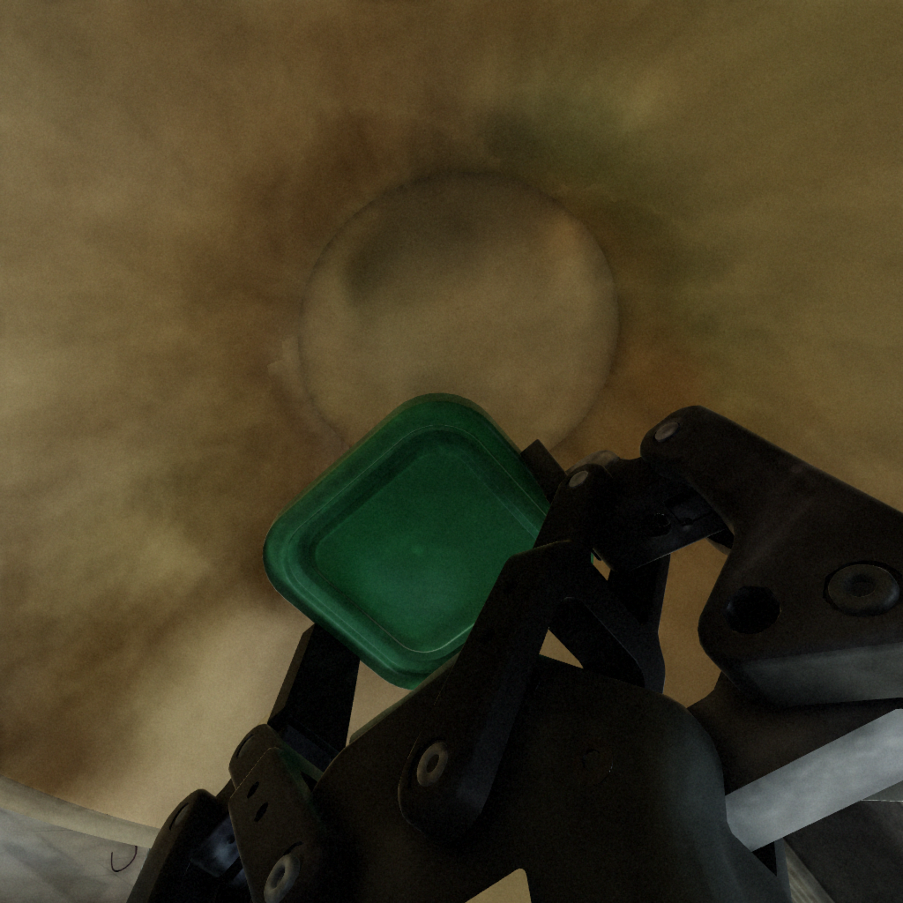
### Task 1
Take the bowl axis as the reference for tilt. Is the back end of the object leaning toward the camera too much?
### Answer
Yes

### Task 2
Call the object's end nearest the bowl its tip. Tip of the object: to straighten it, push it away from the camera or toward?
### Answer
Toward

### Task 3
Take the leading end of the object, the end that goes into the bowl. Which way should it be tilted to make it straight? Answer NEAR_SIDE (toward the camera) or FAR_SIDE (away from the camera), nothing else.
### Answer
NEAR_SIDE

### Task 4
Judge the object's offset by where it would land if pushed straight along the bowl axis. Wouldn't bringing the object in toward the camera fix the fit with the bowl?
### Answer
Yes

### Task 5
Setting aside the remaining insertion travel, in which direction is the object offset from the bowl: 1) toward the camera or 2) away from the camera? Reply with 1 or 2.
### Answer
2

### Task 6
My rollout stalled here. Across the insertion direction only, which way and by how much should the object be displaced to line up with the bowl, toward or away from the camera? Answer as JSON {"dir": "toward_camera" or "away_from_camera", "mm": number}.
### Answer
{"dir": "toward_camera", "mm": 25}

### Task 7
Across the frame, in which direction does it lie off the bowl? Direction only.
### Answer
left

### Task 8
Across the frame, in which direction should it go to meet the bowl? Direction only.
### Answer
right
